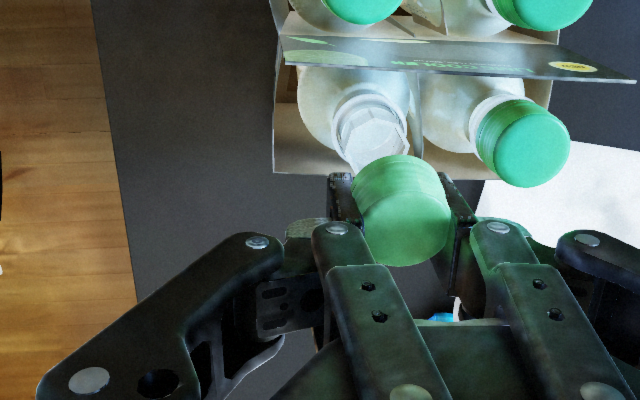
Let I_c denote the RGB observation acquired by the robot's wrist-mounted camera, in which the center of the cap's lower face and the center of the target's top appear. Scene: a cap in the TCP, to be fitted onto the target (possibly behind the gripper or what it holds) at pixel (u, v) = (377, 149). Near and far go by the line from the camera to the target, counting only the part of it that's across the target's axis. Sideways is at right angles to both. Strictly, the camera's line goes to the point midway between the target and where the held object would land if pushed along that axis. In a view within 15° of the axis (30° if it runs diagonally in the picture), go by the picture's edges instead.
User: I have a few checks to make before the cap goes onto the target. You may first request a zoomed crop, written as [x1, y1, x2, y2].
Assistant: [310, 70, 490, 250]
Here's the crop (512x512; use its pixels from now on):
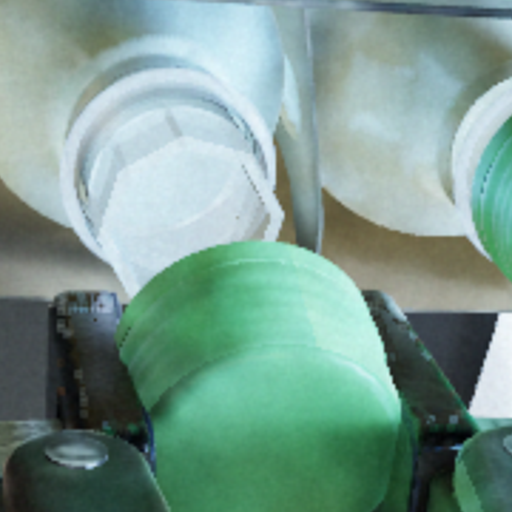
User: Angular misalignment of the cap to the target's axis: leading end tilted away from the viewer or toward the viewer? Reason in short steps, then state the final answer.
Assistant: Leading end at (240, 352)
10 mm back along its center line: (256, 412)
If it were straight, that would be at (259, 394)
The difference has a component of 17.2 px away from the viewer
At about 9.54 px/mm, that's 17.2 / 9.54 = 1.8 mm
Its rear end leans asin(1.8 / 10) = 10° that way, so its leading end points toward the viewer
Final answer: Toward
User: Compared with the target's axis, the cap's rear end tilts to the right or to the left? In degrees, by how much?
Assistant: Left, 5°
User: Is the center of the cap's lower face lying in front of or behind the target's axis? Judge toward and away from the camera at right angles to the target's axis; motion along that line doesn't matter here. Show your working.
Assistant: Leading end at (240, 352), target at (190, 226)
Gap along the axis ≈ 23.3 mm
Pushed straight on, it lands at (205, 271)
Its miss has a component of 46.6 px away from the viewer
Scale that way ≈ 8.36 px/mm
Offset = 46.6 / 8.36 = 5.6 mm
Final answer: Behind
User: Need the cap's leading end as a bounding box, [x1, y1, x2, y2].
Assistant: [111, 239, 371, 454]
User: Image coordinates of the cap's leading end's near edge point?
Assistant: (193, 251)
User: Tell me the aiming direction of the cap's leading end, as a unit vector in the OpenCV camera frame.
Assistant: [-0.04, -0.58, 0.82]
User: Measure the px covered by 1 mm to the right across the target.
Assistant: 9.1
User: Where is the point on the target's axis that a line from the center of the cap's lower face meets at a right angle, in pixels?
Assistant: (225, 302)
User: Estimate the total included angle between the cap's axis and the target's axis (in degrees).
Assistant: 12°
